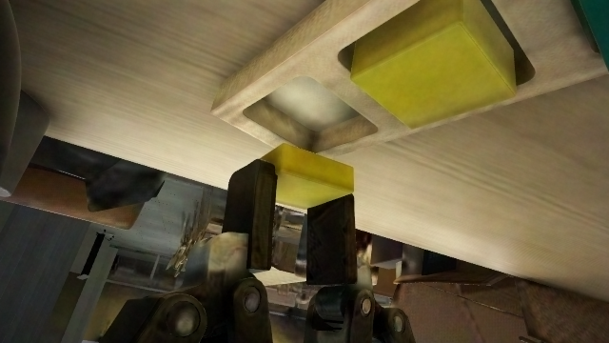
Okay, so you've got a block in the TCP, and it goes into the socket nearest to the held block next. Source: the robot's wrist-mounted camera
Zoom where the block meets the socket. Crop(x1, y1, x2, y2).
crop(200, 60, 460, 320)
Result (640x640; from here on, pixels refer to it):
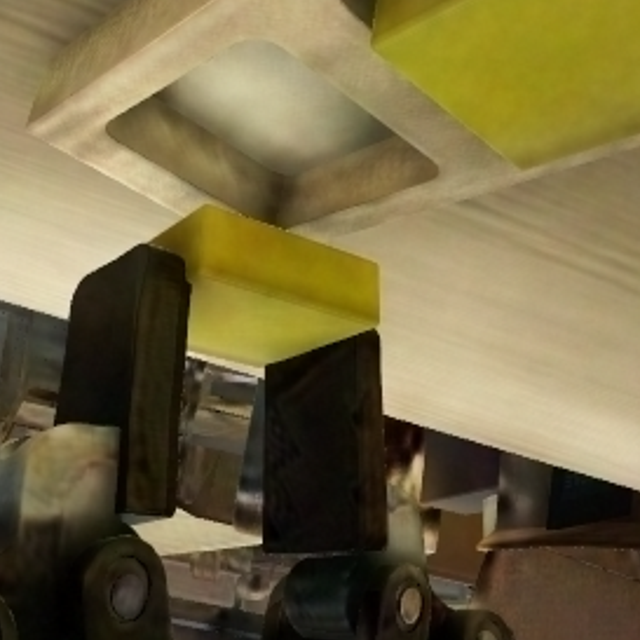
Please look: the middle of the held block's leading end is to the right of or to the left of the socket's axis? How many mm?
1.0 mm left
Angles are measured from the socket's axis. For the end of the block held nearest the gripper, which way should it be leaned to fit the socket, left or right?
left
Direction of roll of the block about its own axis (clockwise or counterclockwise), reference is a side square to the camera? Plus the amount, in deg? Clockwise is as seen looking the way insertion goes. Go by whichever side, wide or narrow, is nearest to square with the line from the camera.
33° clockwise
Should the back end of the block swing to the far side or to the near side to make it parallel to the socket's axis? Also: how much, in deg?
0°
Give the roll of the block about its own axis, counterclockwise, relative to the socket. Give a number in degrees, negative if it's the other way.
6
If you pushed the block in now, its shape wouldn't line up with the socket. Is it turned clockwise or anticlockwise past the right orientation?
It's turned anticlockwise past it.
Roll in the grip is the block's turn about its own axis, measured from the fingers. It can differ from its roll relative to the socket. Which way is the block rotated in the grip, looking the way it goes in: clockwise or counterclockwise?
counterclockwise
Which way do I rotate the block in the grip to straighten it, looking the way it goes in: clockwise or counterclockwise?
clockwise
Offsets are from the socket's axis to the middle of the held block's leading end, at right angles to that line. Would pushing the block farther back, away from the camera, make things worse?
Yes
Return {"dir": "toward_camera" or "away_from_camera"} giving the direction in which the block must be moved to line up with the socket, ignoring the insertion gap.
{"dir": "toward_camera"}
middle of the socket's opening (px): (268, 151)
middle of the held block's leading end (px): (238, 264)
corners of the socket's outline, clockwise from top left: (95, 129), (257, 30), (451, 174), (275, 233)
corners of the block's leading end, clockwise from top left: (102, 267), (205, 198), (382, 261), (263, 313)
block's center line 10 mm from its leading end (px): (235, 323)
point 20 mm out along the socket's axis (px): (244, 267)
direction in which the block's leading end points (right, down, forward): [0.04, -0.92, 0.38]
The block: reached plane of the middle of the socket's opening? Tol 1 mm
no
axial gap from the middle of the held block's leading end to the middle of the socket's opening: 14.5 mm
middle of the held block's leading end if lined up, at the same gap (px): (251, 234)
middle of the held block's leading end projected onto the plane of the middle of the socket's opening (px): (255, 186)
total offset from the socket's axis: 11.8 mm
